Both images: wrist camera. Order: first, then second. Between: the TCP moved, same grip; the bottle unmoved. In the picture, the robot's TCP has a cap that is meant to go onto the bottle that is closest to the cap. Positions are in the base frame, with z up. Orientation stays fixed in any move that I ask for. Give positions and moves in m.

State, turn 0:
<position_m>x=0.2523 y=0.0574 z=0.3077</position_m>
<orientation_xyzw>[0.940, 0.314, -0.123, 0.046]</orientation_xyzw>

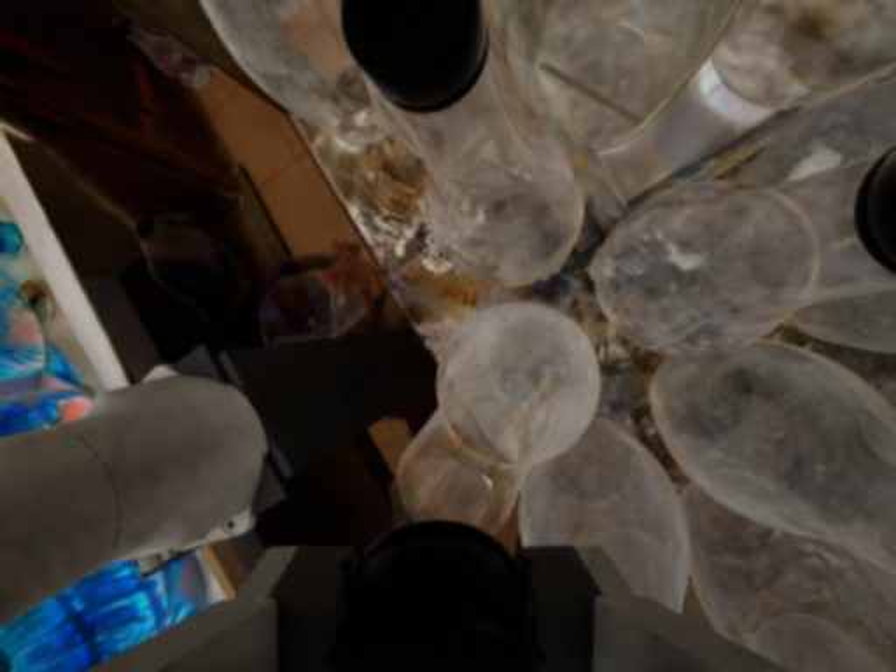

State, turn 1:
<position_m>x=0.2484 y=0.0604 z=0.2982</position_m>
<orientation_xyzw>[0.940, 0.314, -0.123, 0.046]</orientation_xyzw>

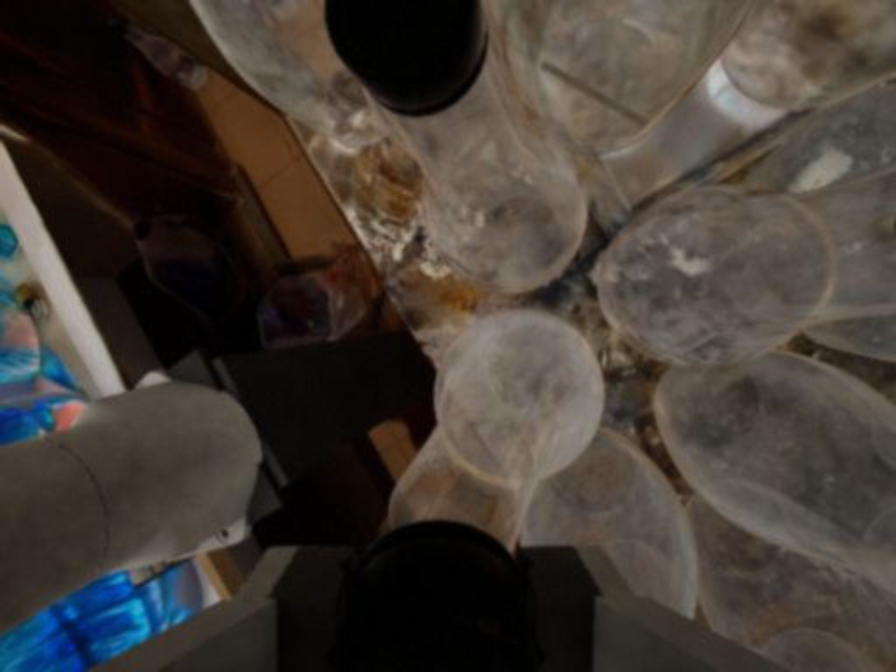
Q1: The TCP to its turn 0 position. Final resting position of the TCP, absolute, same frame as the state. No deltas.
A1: x=0.2523 y=0.0574 z=0.3077
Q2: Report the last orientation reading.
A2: [0.940, 0.314, -0.123, 0.046]
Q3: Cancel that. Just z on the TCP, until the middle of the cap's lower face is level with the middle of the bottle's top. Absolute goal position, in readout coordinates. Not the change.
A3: x=0.2484 y=0.0604 z=0.2911
